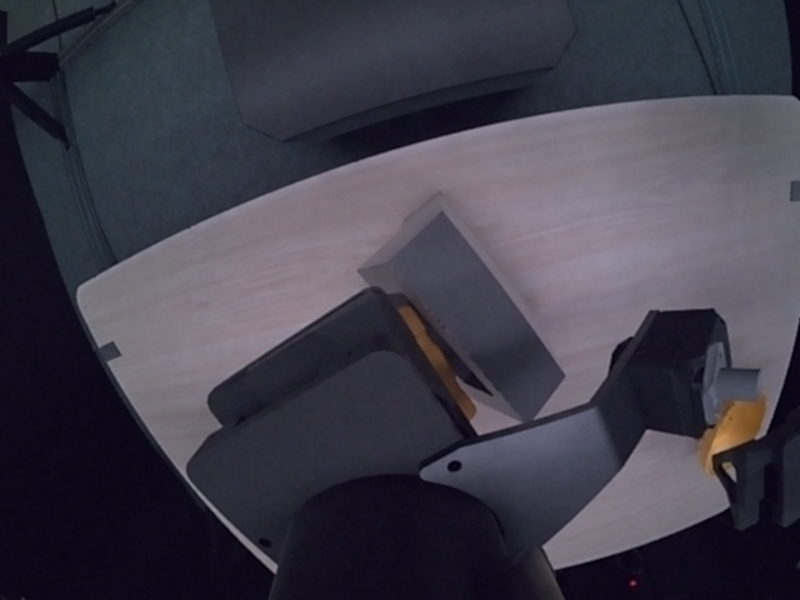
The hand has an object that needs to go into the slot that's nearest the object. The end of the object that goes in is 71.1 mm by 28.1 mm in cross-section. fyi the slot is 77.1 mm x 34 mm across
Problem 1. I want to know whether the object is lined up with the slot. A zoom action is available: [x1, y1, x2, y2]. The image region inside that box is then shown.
[330, 240, 540, 450]
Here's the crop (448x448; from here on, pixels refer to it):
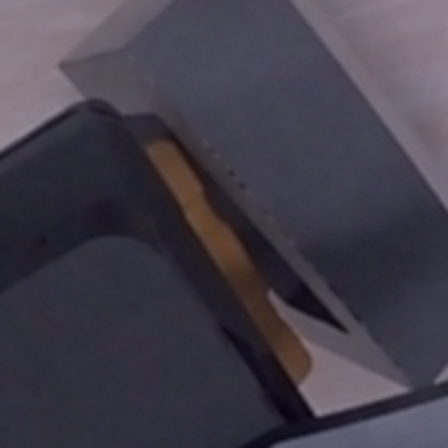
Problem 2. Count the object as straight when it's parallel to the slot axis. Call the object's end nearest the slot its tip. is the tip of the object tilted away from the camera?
yes
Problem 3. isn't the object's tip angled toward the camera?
no
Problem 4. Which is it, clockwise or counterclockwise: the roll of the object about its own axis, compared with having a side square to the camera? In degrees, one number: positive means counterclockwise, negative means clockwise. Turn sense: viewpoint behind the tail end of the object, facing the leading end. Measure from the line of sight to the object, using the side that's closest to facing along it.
-24
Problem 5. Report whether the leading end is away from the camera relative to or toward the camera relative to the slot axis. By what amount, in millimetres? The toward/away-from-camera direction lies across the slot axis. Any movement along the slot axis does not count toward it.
Hard to tell from this view: somewhere between 9.0 mm toward and 4.0 mm away. A closer look or another angle would help.
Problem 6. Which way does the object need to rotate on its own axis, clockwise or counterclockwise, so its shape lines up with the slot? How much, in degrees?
0°
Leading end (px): [217, 256]
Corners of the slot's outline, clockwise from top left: [110, 113], [157, 113], [353, 336], [287, 308]
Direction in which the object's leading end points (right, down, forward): [0.68, -0.55, 0.48]
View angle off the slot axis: 77°
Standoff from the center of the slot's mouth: 8.8 mm
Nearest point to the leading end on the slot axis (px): [208, 250]
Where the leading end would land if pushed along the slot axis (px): [241, 230]
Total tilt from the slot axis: 16°
